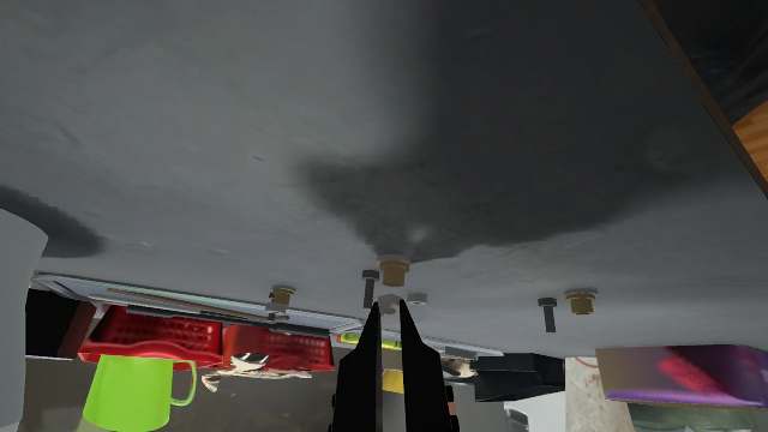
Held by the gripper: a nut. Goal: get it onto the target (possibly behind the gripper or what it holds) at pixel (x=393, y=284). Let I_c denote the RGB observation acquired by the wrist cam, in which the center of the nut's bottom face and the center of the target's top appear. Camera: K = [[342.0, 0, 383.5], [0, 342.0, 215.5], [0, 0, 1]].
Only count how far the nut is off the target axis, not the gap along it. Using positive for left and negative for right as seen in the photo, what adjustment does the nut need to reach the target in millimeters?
-1.2 mm

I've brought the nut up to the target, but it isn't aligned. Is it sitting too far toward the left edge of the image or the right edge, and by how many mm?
The left edge, 1.2 mm

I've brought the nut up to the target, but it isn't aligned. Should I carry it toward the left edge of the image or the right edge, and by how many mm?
The right edge, 1.2 mm

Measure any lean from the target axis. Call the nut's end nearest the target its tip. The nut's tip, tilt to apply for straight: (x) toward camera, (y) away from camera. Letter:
x

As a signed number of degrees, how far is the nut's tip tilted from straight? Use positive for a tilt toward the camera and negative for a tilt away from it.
-21°

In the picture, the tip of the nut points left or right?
left

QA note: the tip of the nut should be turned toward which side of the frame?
Right
